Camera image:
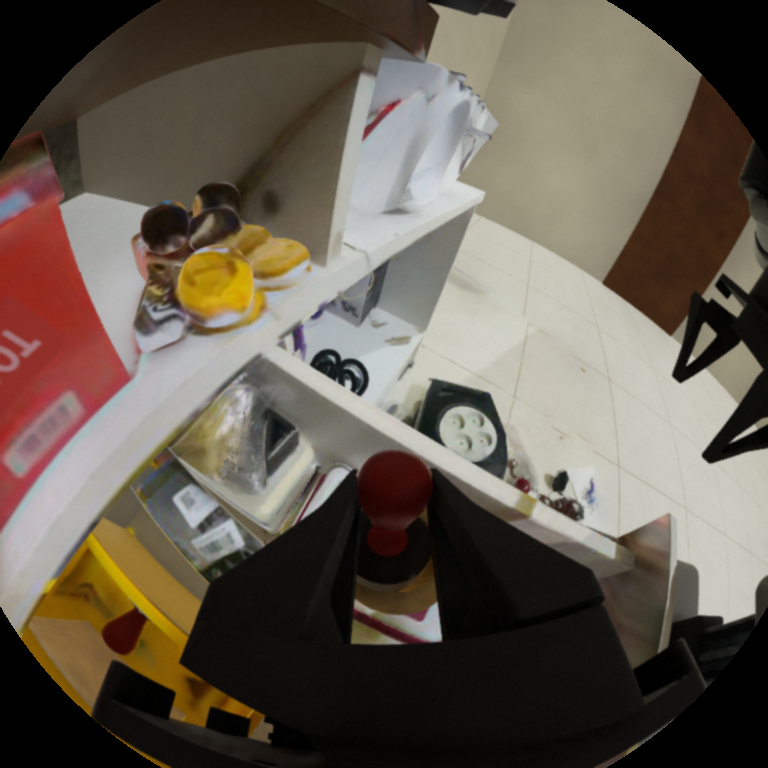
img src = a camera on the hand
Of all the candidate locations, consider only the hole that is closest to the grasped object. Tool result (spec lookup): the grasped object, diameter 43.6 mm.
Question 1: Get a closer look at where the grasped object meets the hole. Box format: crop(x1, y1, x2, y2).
crop(310, 400, 540, 630)
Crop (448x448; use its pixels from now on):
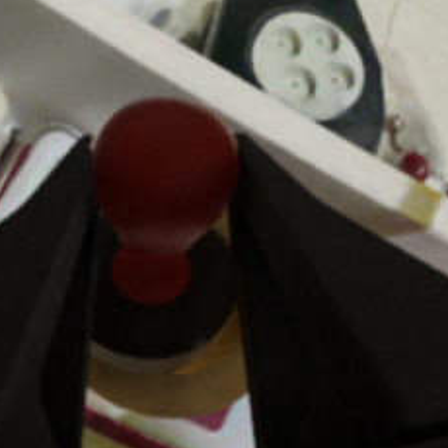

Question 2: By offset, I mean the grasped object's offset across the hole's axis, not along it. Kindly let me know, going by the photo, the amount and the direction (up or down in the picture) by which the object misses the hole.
Down, 2.5 mm

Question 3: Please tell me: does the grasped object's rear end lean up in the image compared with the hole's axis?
yes

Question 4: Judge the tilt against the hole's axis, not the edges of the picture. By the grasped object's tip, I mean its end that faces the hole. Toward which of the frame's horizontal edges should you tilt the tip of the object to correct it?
Toward the top edge

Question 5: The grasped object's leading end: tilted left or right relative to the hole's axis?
right

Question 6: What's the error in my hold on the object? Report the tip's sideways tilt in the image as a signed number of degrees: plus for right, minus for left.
9.2°

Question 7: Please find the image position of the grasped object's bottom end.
(147, 296)

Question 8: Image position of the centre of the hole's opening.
(176, 293)

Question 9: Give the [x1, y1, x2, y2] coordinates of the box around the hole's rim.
[92, 216, 254, 373]

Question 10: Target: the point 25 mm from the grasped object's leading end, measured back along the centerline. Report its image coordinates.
(153, 254)

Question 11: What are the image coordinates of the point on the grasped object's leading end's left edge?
(62, 297)

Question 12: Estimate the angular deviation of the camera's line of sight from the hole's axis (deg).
17.6

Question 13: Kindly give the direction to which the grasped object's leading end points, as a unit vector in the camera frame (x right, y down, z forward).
[-0.05, 0.82, 0.58]

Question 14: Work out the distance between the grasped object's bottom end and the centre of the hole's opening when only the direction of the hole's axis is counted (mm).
8.9

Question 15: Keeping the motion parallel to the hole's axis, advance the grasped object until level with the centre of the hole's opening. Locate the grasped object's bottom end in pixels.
(140, 301)

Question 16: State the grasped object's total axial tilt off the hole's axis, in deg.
17.2
